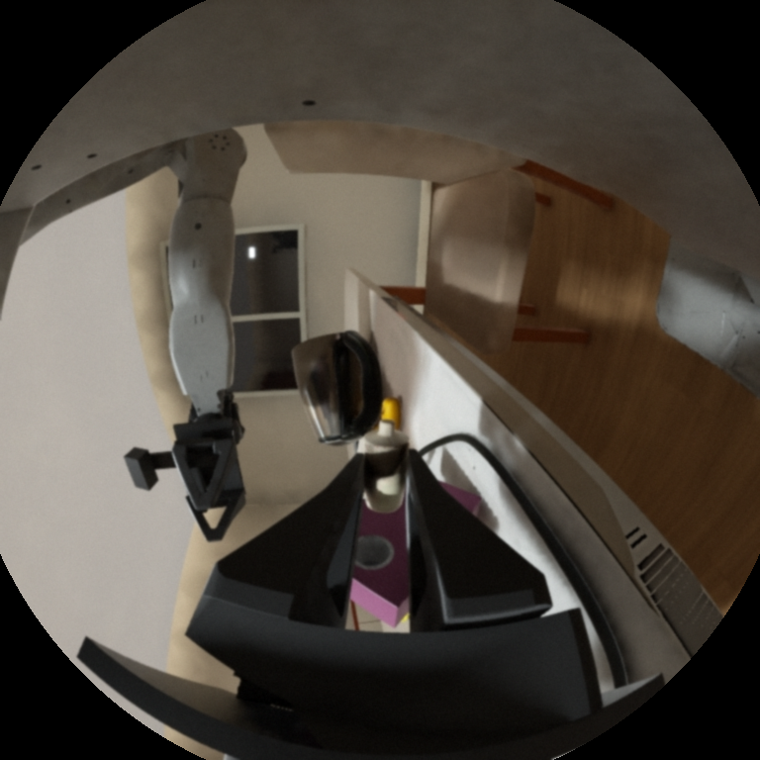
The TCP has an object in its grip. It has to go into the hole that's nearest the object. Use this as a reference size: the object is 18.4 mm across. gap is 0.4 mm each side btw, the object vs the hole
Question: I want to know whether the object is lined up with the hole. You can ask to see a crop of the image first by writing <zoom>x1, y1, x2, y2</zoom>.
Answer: <zoom>260, 360, 500, 600</zoom>
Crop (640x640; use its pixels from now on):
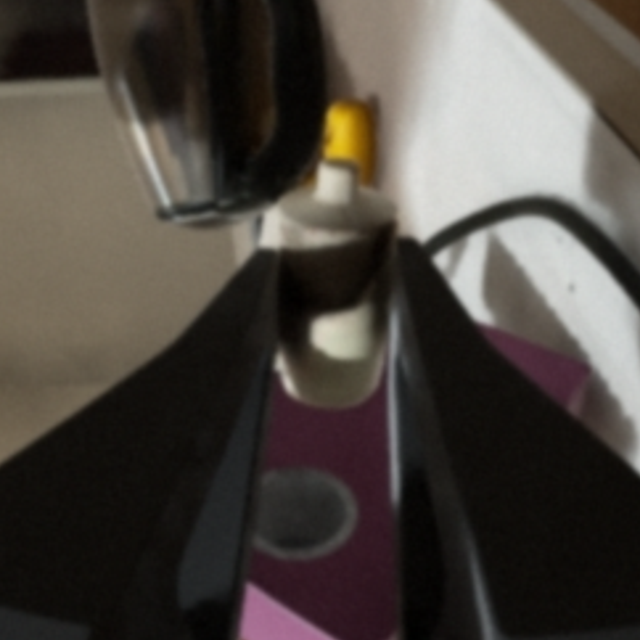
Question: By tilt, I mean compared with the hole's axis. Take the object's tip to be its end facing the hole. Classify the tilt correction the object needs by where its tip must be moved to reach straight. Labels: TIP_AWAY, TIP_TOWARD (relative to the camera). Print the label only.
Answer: TIP_AWAY
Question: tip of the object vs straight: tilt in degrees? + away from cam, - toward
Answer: -7°
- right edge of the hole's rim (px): (346, 511)
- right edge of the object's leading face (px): (378, 382)
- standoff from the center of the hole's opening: 3.7 cm
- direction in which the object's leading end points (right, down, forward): [-0.03, 0.98, 0.22]
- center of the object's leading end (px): (329, 381)
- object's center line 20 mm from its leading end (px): (334, 277)
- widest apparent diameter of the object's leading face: 97 px
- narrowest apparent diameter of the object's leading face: 57 px
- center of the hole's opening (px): (296, 511)
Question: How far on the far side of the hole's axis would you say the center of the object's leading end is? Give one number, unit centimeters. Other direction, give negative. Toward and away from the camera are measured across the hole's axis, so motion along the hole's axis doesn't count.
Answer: 0.0
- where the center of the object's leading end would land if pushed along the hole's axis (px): (325, 513)
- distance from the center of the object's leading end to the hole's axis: 0.6 cm
